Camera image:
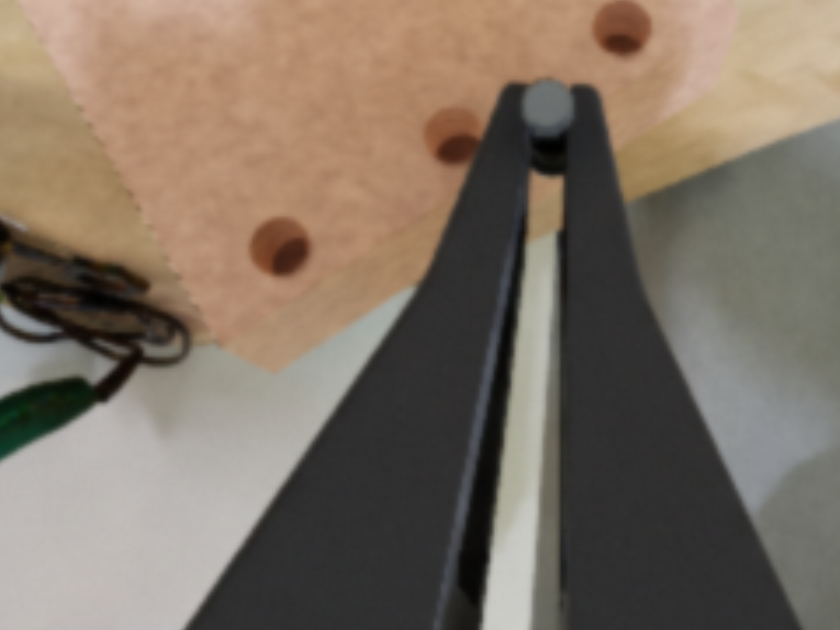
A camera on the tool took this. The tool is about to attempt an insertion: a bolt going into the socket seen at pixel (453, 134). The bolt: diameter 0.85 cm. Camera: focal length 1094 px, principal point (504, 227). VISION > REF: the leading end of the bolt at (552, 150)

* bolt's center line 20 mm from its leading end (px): (550, 130)
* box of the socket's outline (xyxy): [423, 106, 483, 163]
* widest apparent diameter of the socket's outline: 61 px
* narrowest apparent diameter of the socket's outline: 57 px
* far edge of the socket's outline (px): (447, 107)
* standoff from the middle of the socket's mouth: 24 mm
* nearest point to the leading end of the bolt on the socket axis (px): (436, 82)
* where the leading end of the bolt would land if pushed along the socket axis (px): (555, 195)
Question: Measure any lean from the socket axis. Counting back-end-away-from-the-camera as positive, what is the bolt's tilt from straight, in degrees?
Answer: -11 degrees
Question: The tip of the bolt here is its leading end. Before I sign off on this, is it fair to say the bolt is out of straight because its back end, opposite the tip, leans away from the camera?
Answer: No
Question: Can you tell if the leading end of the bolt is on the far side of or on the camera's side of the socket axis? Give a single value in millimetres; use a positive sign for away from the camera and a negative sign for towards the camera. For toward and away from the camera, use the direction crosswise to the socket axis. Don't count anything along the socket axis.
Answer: -15
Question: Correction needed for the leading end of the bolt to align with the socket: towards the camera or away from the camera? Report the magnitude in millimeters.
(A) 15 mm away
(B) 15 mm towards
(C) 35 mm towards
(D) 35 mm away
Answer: A
